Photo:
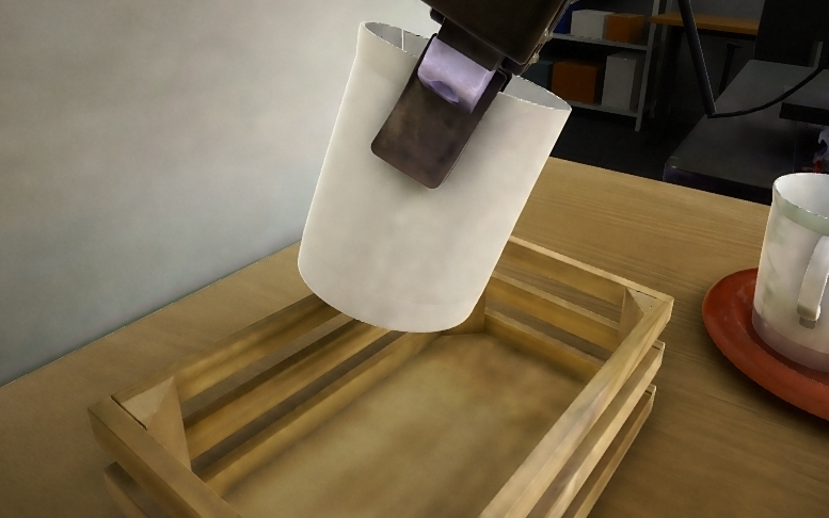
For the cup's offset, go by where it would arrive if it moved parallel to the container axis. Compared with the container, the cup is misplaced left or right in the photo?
Left
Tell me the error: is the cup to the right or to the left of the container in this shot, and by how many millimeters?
To the left, 17.3 millimeters
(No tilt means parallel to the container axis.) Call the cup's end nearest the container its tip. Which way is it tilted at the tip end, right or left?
left
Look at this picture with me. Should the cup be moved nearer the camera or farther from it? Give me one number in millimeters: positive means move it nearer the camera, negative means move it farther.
+24.0 mm
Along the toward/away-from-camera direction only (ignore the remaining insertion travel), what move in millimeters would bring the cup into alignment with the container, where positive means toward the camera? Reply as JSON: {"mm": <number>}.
{"mm": 24.0}
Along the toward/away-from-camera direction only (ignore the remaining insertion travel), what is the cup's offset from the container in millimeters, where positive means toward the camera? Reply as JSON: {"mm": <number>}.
{"mm": -24.0}
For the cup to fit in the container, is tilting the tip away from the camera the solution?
Yes
